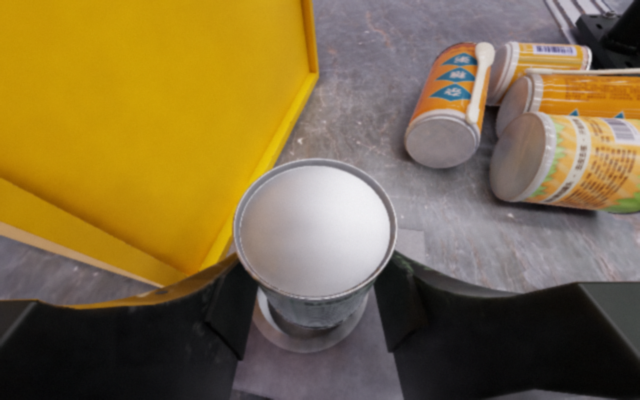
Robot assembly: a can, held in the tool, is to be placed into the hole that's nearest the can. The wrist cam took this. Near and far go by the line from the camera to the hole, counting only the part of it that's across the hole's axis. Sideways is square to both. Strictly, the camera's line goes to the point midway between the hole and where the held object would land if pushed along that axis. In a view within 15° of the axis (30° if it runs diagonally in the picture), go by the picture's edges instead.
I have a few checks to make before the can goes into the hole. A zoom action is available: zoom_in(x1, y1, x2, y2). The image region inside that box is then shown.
zoom_in(170, 160, 410, 400)
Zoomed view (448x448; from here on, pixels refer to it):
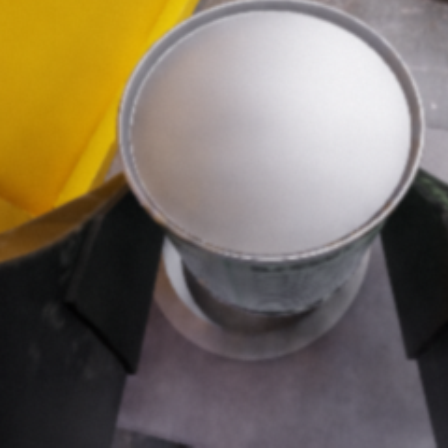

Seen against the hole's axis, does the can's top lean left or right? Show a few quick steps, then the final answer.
Bottom at [273, 206]
50 mm back along its center line: [271, 134]
If it were straight, that would be at [253, 143]
The difference has a component of 20.4 px right
At about 4.06 px/mm, that's 20.4 / 4.06 = 5.0 mm
Its top leans asin(5.0 / 50) = 6° that way, so its bottom points left
=> right
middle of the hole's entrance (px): [255, 224]
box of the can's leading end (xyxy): [174, 122, 371, 315]
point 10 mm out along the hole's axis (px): [251, 216]
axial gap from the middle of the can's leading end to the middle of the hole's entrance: 18.4 mm
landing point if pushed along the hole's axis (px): [277, 221]
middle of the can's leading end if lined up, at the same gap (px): [248, 209]
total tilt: 6°
